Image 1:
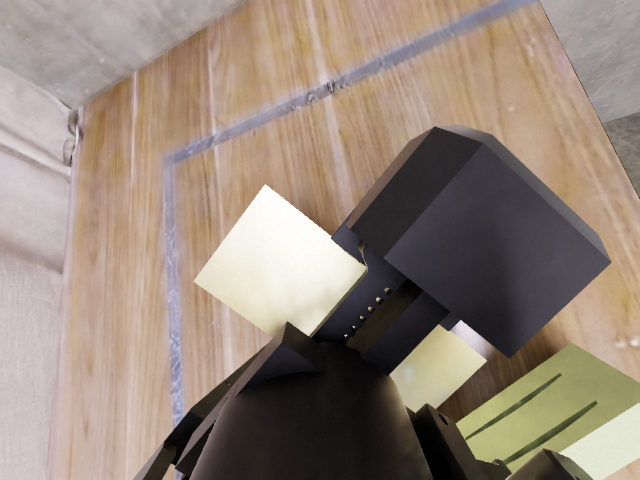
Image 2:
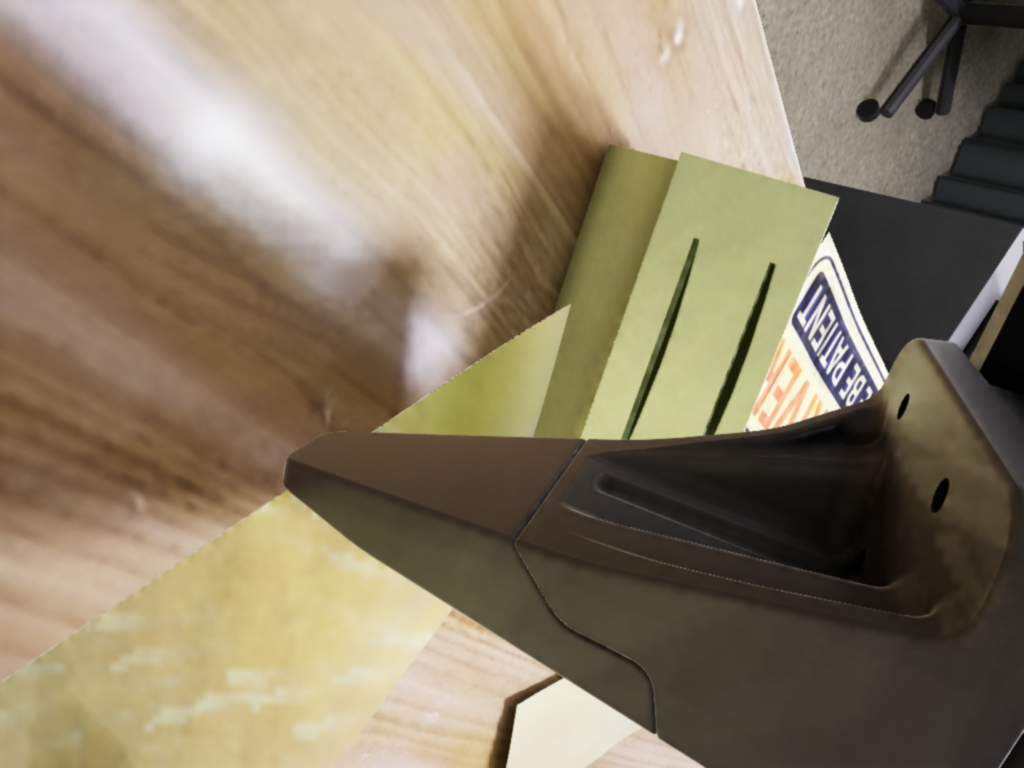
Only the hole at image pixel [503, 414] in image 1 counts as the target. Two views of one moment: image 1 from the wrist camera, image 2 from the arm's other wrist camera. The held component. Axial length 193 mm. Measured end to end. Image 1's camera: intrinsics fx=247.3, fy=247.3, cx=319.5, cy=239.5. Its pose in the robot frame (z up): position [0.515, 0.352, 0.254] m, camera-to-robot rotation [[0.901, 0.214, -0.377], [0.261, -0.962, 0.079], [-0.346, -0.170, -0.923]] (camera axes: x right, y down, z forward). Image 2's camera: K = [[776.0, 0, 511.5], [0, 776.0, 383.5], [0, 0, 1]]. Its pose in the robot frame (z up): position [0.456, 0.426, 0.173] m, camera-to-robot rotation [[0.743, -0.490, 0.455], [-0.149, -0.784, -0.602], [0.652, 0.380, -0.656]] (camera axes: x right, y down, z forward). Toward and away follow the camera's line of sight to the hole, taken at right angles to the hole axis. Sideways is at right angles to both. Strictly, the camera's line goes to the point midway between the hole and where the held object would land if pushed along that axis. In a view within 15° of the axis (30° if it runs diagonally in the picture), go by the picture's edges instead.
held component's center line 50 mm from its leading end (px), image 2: (464, 508)
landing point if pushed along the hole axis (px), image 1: (452, 405)
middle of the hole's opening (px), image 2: (647, 384)
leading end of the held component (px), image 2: (532, 435)
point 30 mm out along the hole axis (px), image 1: (472, 381)
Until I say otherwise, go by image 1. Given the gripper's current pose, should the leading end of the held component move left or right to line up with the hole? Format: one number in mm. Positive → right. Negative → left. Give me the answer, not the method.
20.3
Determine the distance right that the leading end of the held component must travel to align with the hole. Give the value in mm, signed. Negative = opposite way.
20.3
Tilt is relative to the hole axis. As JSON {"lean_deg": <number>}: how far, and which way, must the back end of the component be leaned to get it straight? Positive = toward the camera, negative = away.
{"lean_deg": -2}
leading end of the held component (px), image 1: (446, 398)
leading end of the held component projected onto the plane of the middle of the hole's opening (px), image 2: (539, 431)
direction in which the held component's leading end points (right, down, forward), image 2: [0.33, -0.27, 0.90]
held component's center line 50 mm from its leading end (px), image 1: (395, 360)
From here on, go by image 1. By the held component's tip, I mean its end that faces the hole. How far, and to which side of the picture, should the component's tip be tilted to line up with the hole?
8° to the left
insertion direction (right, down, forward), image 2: [0.35, -0.13, 0.93]
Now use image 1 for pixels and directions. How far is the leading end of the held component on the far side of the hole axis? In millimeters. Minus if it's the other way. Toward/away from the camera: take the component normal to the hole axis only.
28.6
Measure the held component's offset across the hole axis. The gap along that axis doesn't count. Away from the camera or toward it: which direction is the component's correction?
Toward the camera.
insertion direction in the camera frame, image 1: [0.69, 0.72, 0.07]
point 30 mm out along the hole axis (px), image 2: (623, 400)
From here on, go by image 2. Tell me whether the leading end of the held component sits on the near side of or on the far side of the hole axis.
far side
